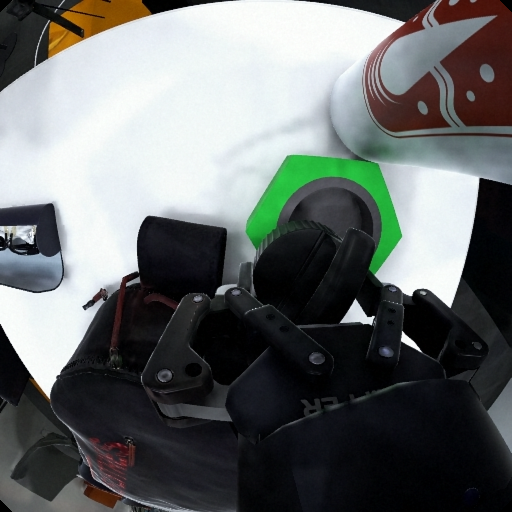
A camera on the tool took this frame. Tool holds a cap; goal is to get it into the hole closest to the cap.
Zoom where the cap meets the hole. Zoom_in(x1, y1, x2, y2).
zoom_in(170, 110, 440, 380)
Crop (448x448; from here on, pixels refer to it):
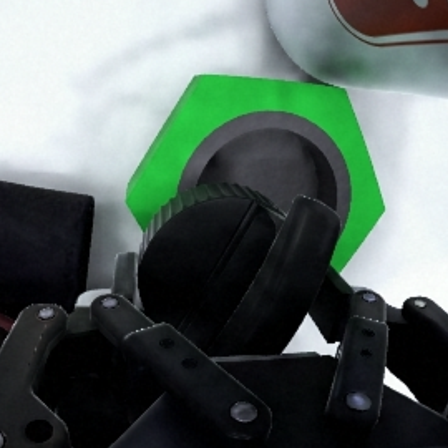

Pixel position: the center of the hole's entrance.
(269, 205)

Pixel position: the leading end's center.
(216, 257)

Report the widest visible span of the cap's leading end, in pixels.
154 px

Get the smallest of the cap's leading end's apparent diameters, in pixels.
137 px

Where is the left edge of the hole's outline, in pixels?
(193, 204)

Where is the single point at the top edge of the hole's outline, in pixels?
(275, 128)

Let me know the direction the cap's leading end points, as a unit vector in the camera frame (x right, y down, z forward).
[0.00, -0.39, 0.92]

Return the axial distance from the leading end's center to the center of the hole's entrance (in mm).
10.4 mm

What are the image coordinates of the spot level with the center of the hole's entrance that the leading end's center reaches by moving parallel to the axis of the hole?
(212, 247)

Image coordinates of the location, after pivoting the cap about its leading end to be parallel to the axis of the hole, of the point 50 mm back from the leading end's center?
(241, 319)

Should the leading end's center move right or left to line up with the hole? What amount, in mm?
Right, 24.9 mm

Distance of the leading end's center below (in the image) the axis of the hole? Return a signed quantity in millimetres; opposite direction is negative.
+20.8

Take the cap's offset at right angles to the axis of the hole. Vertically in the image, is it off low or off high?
Low

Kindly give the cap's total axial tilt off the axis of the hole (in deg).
0.9 degrees
